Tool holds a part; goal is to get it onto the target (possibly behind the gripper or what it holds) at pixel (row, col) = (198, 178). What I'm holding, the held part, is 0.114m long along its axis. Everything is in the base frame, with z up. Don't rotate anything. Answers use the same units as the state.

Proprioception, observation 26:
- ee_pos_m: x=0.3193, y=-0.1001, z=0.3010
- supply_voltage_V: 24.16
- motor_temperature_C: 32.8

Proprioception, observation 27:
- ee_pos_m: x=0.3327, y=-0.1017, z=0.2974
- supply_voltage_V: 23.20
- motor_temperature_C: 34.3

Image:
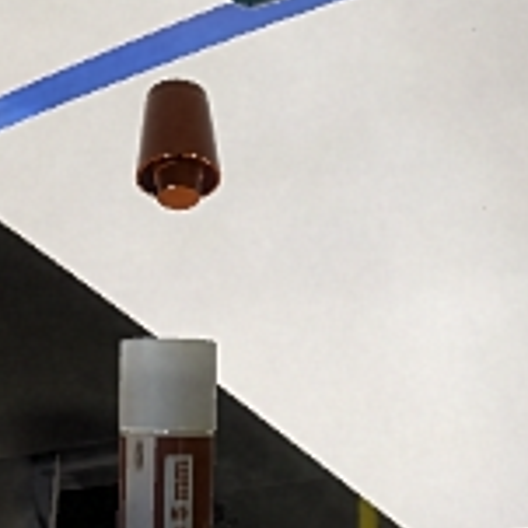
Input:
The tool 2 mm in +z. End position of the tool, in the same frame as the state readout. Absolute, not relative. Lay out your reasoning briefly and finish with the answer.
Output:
Now at x=0.3327, y=-0.1017, z=0.2974
Move by x=0.0000, y=0.0000, z=0.0020
x: 0.3327 + 0.0000 = 0.3327
y: -0.1017 + 0.0000 = -0.1017
z: 0.2974 + 0.0020 = 0.2994
=> x=0.3327, y=-0.1017, z=0.2994

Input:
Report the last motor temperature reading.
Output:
34.3 C

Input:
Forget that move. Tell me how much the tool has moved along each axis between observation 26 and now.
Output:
x=0.0134, y=-0.0016, z=-0.0036

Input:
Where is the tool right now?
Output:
x=0.3327, y=-0.1017, z=0.2974
